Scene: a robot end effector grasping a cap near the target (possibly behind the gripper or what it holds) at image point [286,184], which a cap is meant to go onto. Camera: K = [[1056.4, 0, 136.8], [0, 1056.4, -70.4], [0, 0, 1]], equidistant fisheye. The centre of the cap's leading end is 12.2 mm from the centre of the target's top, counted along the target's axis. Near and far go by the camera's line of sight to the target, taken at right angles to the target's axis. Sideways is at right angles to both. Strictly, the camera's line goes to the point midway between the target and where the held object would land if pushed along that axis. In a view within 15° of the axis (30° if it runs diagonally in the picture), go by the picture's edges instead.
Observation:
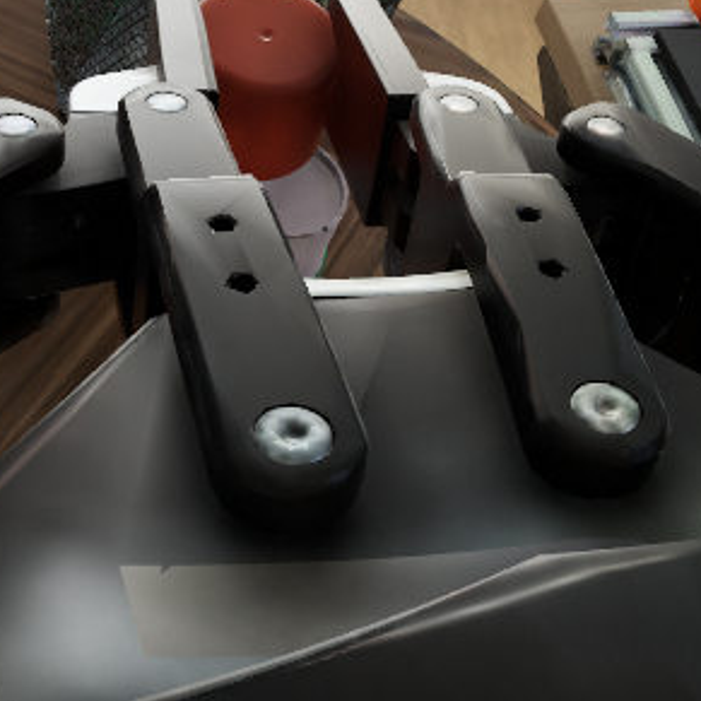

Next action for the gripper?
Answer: Swing the cap's back end 4 deg right, pivoting on its bottom. Move the cap 10.6 mm right. Then push it straight on.
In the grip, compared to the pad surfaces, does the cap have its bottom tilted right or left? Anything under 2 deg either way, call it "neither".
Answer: neither
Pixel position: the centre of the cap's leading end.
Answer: (246, 121)
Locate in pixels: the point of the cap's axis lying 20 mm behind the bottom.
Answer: (264, 40)
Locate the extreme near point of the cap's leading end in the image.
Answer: (222, 177)
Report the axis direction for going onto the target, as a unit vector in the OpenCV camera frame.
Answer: [-0.14, 0.74, 0.66]
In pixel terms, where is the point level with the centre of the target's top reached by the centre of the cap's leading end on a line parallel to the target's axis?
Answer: (231, 162)
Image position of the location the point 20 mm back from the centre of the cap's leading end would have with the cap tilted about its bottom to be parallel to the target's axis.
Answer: (272, 43)
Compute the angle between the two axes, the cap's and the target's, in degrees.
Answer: 4 deg
